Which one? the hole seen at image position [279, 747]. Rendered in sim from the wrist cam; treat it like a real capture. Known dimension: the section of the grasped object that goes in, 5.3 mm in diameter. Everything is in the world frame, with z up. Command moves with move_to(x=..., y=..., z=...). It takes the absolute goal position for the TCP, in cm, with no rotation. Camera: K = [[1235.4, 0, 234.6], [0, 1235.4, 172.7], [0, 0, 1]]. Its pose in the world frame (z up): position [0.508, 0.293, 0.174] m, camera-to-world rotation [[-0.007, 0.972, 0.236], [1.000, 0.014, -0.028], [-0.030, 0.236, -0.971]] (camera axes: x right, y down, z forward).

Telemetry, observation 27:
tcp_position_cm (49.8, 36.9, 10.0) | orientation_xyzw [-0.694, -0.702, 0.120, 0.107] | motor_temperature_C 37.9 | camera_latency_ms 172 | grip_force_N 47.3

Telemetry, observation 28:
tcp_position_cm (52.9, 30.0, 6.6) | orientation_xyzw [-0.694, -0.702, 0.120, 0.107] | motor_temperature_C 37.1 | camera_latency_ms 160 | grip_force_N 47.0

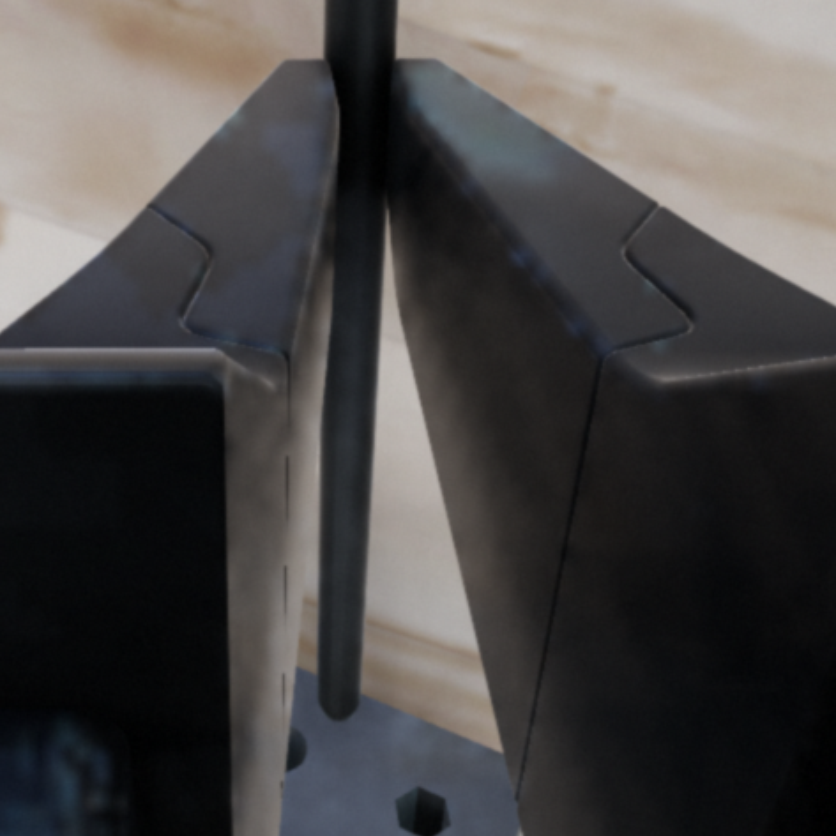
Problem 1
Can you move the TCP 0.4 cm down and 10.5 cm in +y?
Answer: move_to(x=52.9, y=40.5, z=6.2)
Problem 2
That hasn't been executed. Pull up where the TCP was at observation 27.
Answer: (49.8, 36.9, 10.0)
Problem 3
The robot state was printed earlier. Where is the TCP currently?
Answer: (52.9, 30.0, 6.6)
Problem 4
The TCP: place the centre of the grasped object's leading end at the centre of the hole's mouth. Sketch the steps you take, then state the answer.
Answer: Now at (52.9, 30.0, 6.6)
Move by (0.7, -0.7, -0.2)
x: 52.9 + 0.7 = 53.6
y: 30.0 - 0.7 = 29.3
z: 6.6 - 0.2 = 6.4
Answer: move_to(x=53.6, y=29.3, z=6.4)
